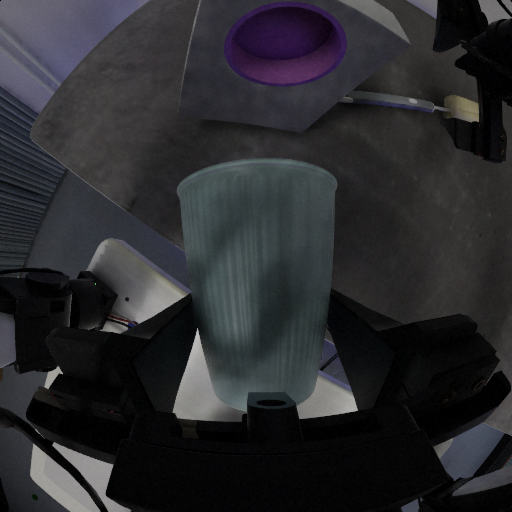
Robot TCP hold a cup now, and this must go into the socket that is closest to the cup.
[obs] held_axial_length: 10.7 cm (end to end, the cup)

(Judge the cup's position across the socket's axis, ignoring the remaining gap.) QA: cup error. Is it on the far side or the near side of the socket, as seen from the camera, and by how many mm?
Near side, 12.8 mm
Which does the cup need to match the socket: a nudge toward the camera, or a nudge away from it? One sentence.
It needs a nudge away from the camera.
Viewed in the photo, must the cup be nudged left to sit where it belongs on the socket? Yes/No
No
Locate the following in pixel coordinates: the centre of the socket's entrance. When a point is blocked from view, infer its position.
(285, 50)
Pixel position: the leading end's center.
(256, 189)
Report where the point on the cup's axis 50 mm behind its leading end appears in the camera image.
(260, 285)
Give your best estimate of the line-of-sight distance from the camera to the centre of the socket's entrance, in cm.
20.9 cm
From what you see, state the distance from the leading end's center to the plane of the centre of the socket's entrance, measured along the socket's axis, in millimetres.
118.1 mm
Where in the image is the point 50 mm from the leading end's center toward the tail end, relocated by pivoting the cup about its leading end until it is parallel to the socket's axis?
(260, 285)
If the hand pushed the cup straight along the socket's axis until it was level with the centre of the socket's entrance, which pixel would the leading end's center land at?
(249, 41)
